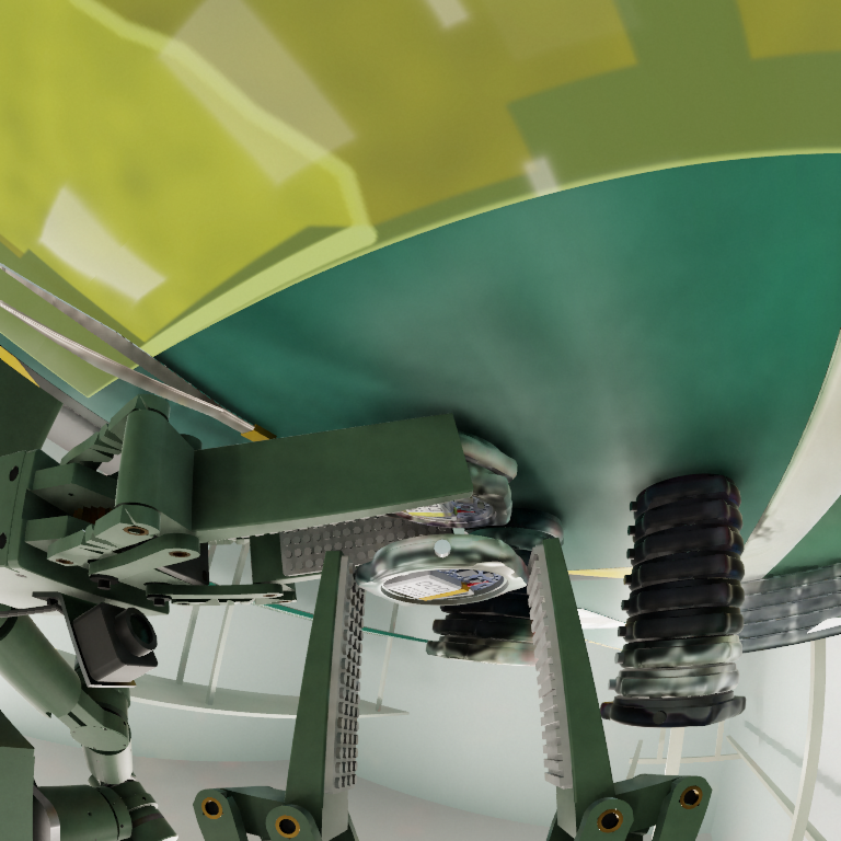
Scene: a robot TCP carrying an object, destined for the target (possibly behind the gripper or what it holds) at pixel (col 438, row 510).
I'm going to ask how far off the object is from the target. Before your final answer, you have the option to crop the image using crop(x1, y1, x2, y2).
crop(290, 340, 610, 660)
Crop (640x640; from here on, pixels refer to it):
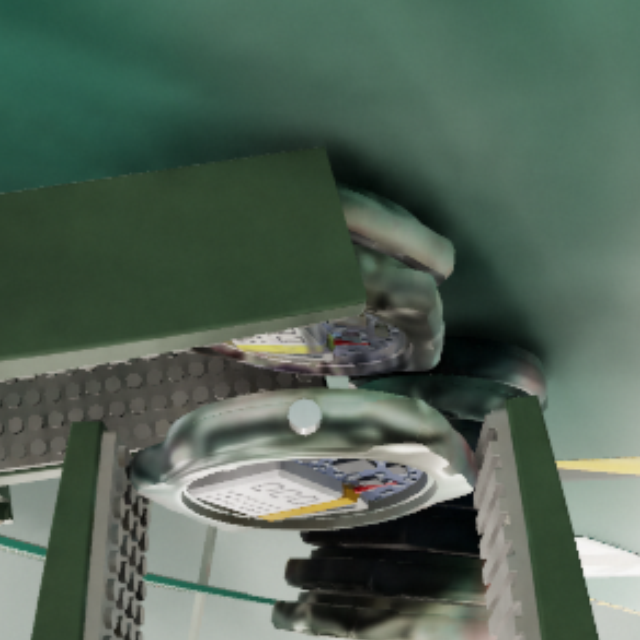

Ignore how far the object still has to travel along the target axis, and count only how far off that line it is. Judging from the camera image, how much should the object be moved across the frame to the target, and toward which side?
4 mm toward the left

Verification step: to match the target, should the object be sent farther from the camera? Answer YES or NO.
YES

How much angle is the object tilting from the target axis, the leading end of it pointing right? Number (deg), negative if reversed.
-9

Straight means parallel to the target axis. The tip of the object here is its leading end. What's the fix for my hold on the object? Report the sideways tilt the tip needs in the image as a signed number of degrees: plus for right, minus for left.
9°

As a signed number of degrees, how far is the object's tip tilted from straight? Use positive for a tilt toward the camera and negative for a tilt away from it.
-9°

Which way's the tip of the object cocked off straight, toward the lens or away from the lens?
Away

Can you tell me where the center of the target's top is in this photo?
(297, 340)

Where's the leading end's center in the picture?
(307, 439)

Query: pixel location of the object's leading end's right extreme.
(445, 435)

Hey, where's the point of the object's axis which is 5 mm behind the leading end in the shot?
(308, 470)

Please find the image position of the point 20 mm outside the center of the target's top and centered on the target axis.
(279, 458)

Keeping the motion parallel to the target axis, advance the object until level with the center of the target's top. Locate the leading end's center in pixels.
(321, 334)
